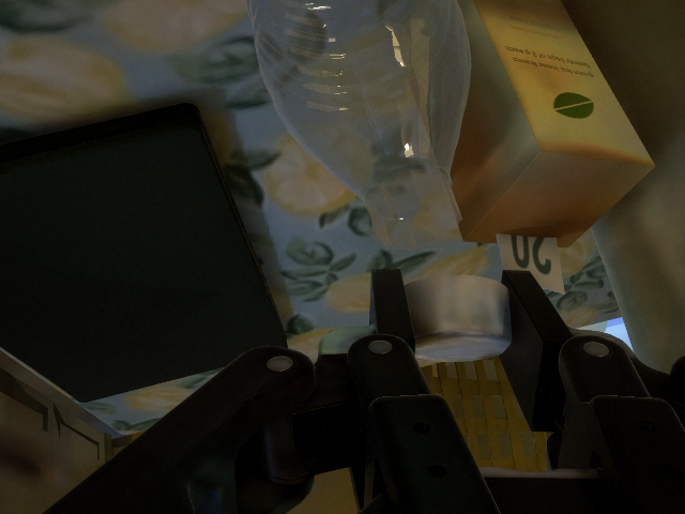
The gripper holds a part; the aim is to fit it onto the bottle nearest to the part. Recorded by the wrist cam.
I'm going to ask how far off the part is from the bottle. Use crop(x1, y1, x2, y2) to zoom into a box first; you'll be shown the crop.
crop(310, 130, 580, 400)
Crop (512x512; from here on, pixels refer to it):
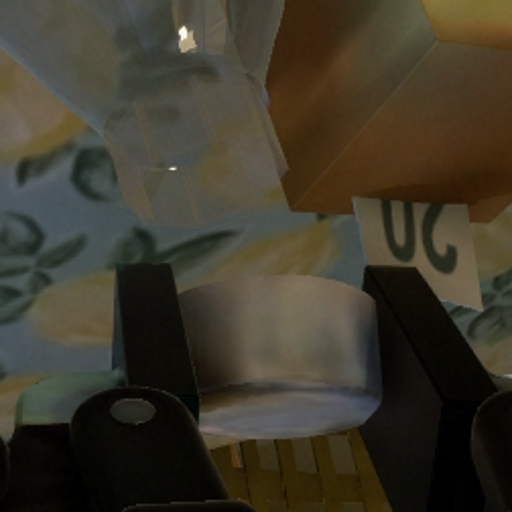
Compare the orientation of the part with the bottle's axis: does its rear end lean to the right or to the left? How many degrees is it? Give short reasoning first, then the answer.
Leading end at [266, 309]
10 mm back along its center line: [270, 384]
If it were straight, that would be at [289, 378]
The difference has a component of 19.5 px to the left
At about 8.03 px/mm, that's 19.5 / 8.03 = 2.4 mm
Its rear end leans asin(2.4 / 10) = 14° that way, so its leading end points to the right
Answer: left, 14°
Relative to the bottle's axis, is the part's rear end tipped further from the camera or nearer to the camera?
further
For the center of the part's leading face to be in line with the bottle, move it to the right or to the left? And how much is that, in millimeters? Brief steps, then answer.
Leading end at [266, 309], bottle at [206, 184]
Gap along the axis ≈ 20.4 mm
Pushed straight on, it lands at [224, 180]
Its miss has a component of 18.4 px to the right
Scale that way ≈ 7.37 px/mm
Offset = 18.4 / 7.37 = 2.5 mm
Answer: left, 2.5 mm
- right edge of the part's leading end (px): [379, 301]
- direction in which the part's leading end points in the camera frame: [0.01, -0.93, 0.38]
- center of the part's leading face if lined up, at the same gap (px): [247, 313]
